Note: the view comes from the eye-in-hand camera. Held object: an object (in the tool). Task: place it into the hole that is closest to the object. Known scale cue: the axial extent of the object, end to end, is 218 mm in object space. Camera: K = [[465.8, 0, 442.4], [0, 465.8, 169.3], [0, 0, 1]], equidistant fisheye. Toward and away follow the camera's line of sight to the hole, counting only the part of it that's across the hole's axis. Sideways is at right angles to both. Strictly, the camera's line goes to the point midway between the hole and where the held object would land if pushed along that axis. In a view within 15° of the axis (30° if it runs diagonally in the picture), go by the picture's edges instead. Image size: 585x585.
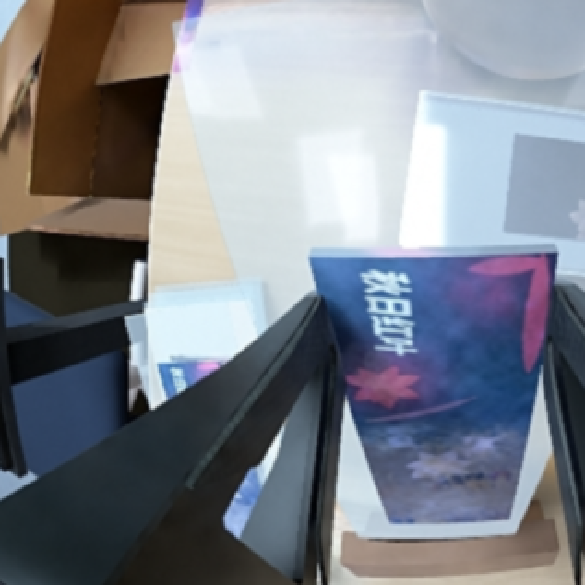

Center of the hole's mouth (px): (441, 537)
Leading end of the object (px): (436, 538)
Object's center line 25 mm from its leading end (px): (436, 521)
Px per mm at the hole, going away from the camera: 1.8
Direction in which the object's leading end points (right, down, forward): [0.00, 0.89, 0.45]
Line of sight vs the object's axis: 18 degrees
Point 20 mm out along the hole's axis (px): (436, 526)

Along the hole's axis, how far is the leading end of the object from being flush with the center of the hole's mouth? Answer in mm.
Hard to tell from this far: probably 7 to 33 mm. A closer look would settle it.
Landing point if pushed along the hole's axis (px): (441, 548)

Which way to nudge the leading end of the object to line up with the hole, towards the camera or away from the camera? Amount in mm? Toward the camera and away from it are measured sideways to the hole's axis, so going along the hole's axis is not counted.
5.3 mm away

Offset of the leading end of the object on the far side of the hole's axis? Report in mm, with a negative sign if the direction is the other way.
-5.3

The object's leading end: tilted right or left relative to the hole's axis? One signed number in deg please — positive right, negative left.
-6

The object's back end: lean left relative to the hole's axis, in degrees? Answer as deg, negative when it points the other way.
-6
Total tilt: 6 degrees
